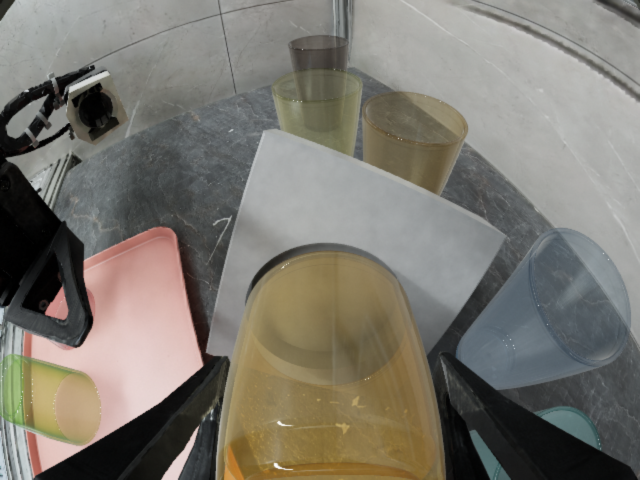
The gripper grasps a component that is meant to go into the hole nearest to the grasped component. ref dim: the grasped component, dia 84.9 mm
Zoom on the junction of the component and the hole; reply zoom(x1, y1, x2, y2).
zoom(230, 120, 580, 470)
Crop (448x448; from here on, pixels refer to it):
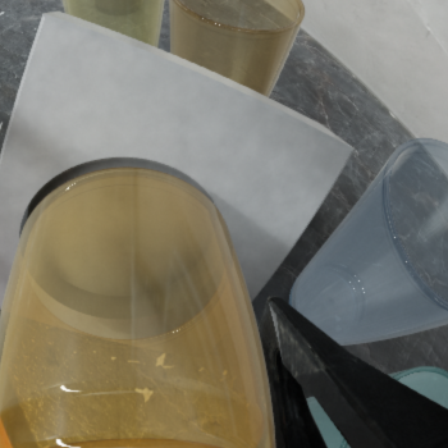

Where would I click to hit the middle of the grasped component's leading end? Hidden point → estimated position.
[125, 268]

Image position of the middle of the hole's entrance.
[121, 251]

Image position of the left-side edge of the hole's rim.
[20, 251]

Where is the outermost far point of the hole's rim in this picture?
[123, 319]

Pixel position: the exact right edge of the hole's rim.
[223, 247]

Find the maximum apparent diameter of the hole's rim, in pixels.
205

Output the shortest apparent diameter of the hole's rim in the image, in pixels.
161

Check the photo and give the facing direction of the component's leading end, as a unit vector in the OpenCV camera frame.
[0.01, -0.29, 0.96]

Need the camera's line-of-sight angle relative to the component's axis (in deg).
35

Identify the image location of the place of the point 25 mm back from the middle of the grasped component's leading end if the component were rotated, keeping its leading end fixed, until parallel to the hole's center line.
[126, 315]

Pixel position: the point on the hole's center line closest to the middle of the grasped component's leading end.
[122, 267]

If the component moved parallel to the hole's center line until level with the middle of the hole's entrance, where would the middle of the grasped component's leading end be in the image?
[125, 252]

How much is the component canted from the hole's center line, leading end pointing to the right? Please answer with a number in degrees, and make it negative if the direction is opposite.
0

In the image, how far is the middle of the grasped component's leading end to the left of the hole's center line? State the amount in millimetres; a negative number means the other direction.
-1

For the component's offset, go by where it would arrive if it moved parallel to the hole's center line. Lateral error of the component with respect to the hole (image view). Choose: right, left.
Right

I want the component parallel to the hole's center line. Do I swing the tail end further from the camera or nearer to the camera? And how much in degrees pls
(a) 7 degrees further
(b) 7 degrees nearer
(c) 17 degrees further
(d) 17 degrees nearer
a

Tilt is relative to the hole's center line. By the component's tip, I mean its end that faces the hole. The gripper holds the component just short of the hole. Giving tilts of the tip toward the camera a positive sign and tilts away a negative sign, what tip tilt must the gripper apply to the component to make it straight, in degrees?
+7°
